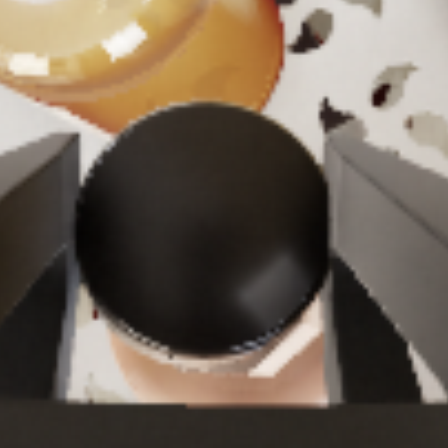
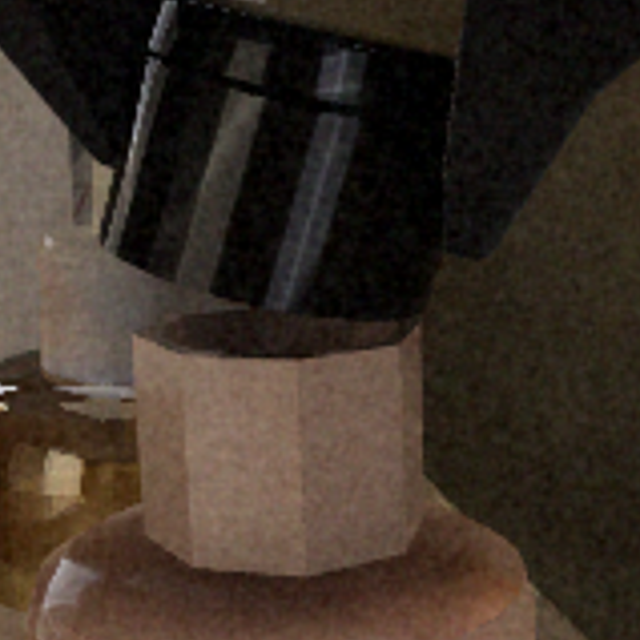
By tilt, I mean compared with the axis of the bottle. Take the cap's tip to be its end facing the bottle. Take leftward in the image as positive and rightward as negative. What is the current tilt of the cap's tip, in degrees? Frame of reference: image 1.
12.6°
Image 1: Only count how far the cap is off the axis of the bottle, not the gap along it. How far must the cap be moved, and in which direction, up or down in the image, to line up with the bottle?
3.7 mm down
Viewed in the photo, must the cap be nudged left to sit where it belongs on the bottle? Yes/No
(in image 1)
No
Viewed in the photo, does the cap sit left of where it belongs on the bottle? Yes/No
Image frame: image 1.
Yes
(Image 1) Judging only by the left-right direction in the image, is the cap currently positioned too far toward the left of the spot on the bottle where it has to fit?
Yes
